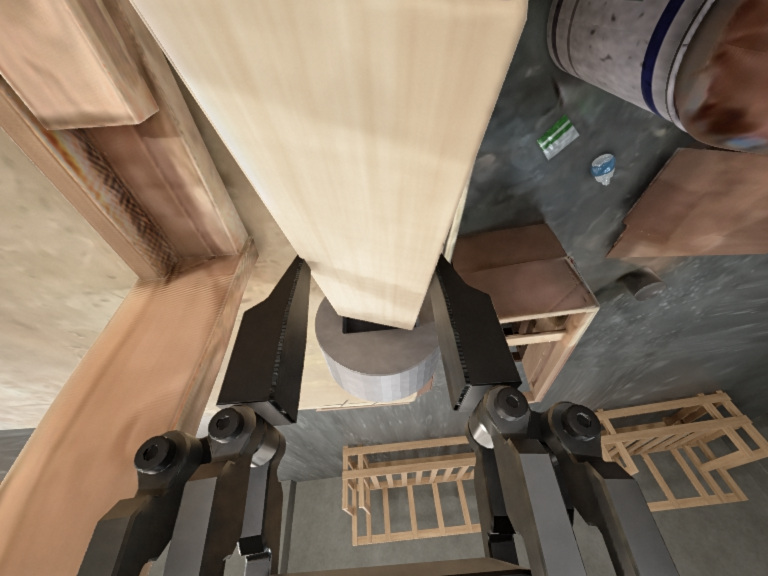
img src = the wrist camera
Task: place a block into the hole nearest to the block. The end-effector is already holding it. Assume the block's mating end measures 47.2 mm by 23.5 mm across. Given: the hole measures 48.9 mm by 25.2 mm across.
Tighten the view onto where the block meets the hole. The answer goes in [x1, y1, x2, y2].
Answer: [80, 0, 530, 450]
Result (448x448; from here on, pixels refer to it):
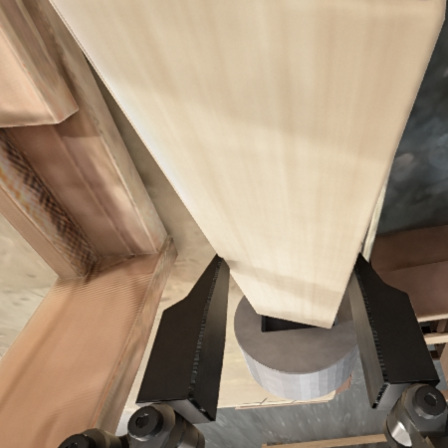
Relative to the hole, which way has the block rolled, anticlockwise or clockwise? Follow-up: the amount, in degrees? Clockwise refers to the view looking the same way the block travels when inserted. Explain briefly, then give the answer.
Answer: Across its leading end, its midline runs from [261, 296] to [334, 311]
Matched to the hole, that would run from [260, 307] to [334, 300]
So it's rolled about 18° clockwise
Answer: 18° clockwise
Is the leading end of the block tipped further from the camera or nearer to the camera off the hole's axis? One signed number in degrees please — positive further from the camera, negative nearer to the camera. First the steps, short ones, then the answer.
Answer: If it were straight, the block would be seen about 40° from end-on
It's seen about 17° from end-on
Its back end leans 40 - 17 = 23° nearer to the camera, so its leading end points further from the camera
Answer: 23
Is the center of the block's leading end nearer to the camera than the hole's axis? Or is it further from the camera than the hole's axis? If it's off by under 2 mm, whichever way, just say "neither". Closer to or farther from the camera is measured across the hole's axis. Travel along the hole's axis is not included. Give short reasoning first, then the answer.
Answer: Leading end at [297, 303], hole at [298, 313]
Gap along the axis ≈ 9.7 mm
Pushed straight in, it lands at [298, 313]
Its miss has a component of 0.1 px nearer to the camera
Scale that way ≈ 1.21 px/mm
Offset = 0.1 / 1.21 = 0.1 mm
Answer: neither
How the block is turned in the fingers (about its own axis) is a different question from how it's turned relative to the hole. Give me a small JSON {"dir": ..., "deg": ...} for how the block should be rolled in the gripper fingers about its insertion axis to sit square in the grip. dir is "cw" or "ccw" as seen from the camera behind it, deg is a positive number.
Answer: {"dir": "ccw", "deg": 16}
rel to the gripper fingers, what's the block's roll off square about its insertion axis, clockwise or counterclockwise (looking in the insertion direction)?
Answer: clockwise
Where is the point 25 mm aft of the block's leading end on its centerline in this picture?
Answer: [295, 290]
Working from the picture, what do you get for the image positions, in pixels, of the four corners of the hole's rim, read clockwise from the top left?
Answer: [261, 301], [332, 295], [338, 325], [261, 332]
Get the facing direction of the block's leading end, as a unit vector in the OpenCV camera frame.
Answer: [0.02, 0.34, 0.94]
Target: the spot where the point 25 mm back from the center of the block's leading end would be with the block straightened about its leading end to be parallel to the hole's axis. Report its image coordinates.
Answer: [294, 275]
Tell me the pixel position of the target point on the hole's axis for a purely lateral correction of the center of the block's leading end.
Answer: [297, 303]
